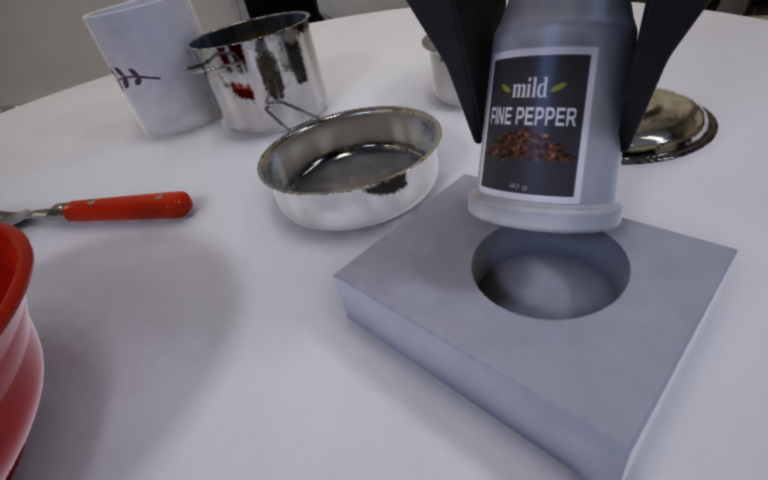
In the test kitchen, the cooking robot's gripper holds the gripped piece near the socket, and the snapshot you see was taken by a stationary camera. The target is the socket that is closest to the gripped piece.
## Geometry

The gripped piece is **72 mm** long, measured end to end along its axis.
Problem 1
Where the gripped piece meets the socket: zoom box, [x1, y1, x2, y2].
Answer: [328, 0, 768, 440]
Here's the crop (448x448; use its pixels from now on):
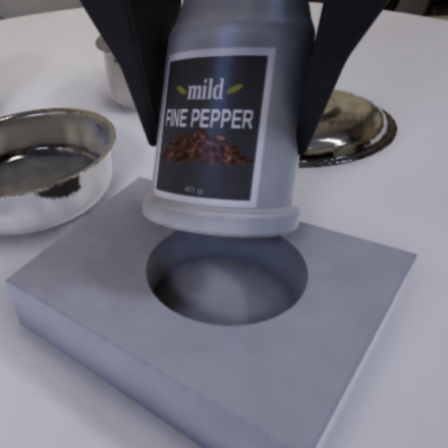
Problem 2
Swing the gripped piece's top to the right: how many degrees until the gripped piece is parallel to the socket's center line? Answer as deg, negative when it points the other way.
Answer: -5
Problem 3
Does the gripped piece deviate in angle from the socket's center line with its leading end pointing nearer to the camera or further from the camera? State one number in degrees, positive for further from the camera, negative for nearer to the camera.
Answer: -24
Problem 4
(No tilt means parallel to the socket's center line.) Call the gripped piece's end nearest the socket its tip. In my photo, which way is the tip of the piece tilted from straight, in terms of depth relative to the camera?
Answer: Toward the camera
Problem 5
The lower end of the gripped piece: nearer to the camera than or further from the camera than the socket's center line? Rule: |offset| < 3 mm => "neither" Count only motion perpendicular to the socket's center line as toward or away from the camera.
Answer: Further
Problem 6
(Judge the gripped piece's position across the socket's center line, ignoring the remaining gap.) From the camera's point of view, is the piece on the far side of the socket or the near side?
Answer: The far side
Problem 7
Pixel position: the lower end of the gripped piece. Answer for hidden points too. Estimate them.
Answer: (216, 219)
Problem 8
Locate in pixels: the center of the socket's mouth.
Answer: (222, 266)
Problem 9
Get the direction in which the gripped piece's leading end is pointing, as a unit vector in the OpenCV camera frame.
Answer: [-0.03, 0.96, 0.28]
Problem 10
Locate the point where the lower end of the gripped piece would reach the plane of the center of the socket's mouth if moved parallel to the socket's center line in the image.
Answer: (214, 249)
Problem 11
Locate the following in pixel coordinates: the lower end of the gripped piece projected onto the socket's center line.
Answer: (224, 235)
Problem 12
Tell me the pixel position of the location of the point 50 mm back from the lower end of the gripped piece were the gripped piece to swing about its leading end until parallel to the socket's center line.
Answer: (223, 52)
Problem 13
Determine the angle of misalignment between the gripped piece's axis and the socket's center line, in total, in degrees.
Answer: 24 degrees
